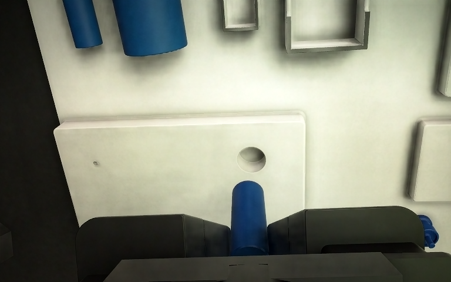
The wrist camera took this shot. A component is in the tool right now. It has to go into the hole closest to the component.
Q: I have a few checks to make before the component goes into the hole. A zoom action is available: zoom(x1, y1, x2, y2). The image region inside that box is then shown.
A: zoom(170, 110, 340, 280)
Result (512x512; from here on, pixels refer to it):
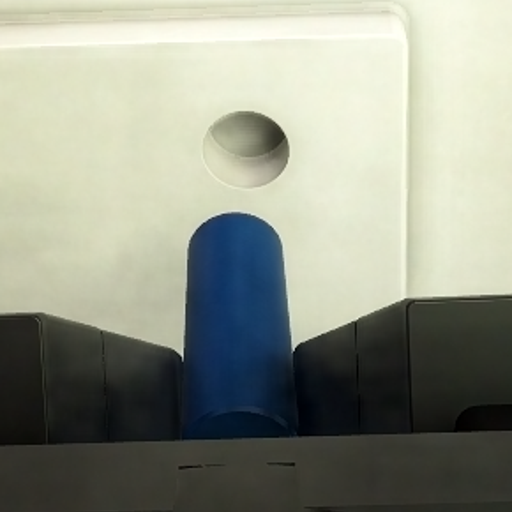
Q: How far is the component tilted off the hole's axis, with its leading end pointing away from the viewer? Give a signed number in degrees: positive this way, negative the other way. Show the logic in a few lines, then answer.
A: Leading end at (235, 251)
30 mm back along its center line: (238, 364)
If it were straight, that would be at (224, 361)
The difference has a component of 2.1 px away from the viewer
At about 5.57 px/mm, that's 2.1 / 5.57 = 0.4 mm
Its back end leans asin(0.4 / 30) = 1° that way, so its leading end points toward the viewer
Final answer: -1
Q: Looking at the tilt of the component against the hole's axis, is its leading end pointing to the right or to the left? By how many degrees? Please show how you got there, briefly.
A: Leading end at (235, 251)
30 mm back along its center line: (238, 364)
If it were straight, that would be at (224, 361)
The difference has a component of 13.8 px to the right
At about 6.86 px/mm, that's 13.8 / 6.86 = 2.0 mm
Its back end leans asin(2.0 / 30) = 4° that way, so its leading end points to the left
Final answer: Left, 4°
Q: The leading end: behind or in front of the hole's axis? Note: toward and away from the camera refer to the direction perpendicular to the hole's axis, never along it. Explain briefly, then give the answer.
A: Leading end at (235, 251), hole at (245, 150)
Gap along the axis ≈ 33.4 mm
Pushed straight in, it lands at (244, 160)
Its miss has a component of 9.6 px away from the viewer
Scale that way ≈ 4.55 px/mm
Offset = 9.6 / 4.55 = 2.1 mm
Final answer: Behind
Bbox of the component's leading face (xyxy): [188, 211, 282, 290]
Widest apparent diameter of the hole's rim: 85 px
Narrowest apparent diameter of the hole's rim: 77 px
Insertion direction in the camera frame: [0.10, -0.41, 0.91]
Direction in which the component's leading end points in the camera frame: [0.04, -0.43, 0.90]
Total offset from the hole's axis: 2.1 mm
